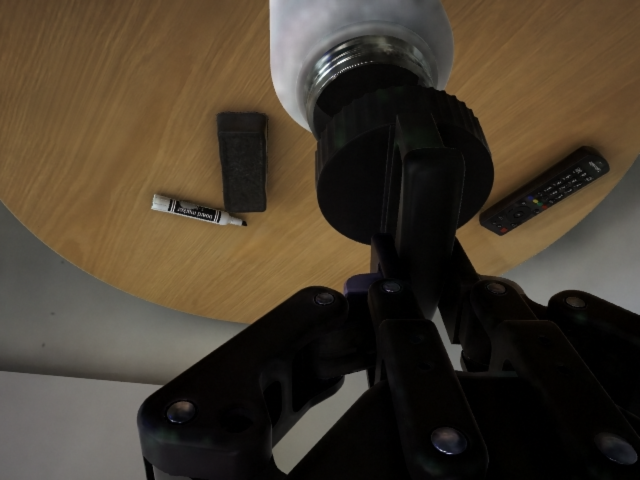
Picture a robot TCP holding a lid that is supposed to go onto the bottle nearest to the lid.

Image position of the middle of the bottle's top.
(371,116)
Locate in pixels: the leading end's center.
(397,157)
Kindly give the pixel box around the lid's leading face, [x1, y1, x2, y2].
[314, 83, 482, 214]
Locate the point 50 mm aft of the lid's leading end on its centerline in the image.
(414,251)
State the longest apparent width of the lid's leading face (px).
170 px
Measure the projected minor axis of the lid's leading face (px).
128 px
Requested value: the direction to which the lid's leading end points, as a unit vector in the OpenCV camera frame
[-0.01, -0.77, 0.64]
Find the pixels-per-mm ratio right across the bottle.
2.2
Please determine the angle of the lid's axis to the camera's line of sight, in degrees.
41 degrees
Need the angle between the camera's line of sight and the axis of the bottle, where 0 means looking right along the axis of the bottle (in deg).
40 degrees
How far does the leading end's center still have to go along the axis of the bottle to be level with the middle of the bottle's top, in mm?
29 mm
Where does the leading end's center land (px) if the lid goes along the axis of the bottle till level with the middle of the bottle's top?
(386,112)
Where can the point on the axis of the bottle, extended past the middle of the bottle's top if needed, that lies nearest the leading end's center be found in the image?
(381,161)
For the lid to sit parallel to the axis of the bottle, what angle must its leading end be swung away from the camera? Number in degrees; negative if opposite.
-4
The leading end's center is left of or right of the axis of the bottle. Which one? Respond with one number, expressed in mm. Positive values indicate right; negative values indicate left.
7
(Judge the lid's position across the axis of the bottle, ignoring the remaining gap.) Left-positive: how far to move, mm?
7 mm
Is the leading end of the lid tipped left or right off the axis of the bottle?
Right
